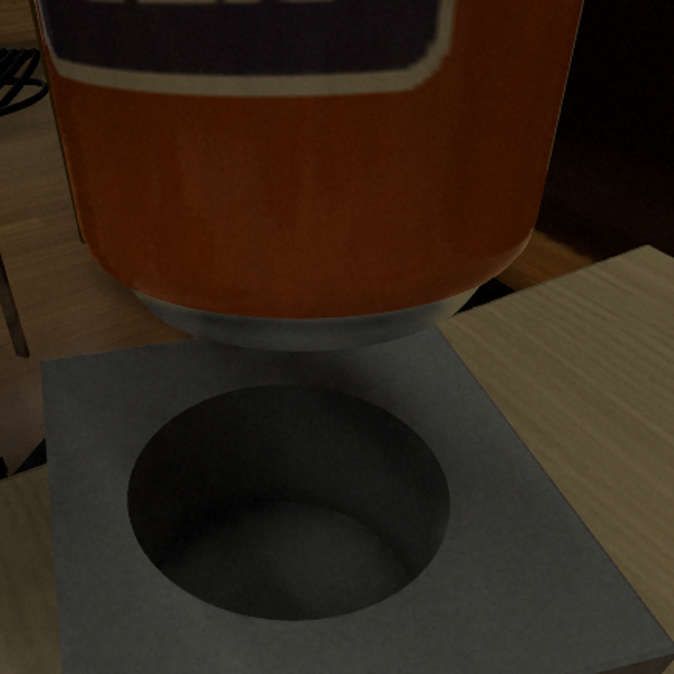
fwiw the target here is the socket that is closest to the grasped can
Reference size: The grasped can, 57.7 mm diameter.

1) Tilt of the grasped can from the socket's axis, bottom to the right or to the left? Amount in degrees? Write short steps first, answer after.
Bottom at (303, 273)
30 mm back along its center line: (305, 12)
If it were straight, that would be at (316, 18)
The difference has a component of 11.9 px to the left
At about 9.14 px/mm, that's 11.9 / 9.14 = 1.3 mm
Its back end leans asin(1.3 / 30) = 2° that way, so its bottom points to the right
So: 2 degrees right

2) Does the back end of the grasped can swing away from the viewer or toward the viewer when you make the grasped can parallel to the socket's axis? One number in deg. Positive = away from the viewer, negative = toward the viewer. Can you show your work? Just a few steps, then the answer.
If it were straight, the grasped can would be seen about 61° from end-on
It's seen about 68° from end-on
Its back end leans 68 - 61 = 7° away from the viewer, so its bottom points toward the viewer
So: -7

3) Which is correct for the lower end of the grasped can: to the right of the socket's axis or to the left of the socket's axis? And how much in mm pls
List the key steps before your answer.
Bottom at (303, 273), socket at (288, 484)
Gap along the axis ≈ 42.5 mm
Pushed straight in, it lands at (293, 484)
Its miss has a component of 4.7 px to the right
Scale that way ≈ 5.45 px/mm
Offset = 4.7 / 5.45 = 0.9 mm
So: 0.9 mm right
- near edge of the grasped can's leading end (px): (299, 356)
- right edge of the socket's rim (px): (449, 491)
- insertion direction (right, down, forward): [-0.01, 0.68, 0.73]
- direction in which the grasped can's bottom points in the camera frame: [0.03, 0.77, 0.64]
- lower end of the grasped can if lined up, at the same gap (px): (297, 273)
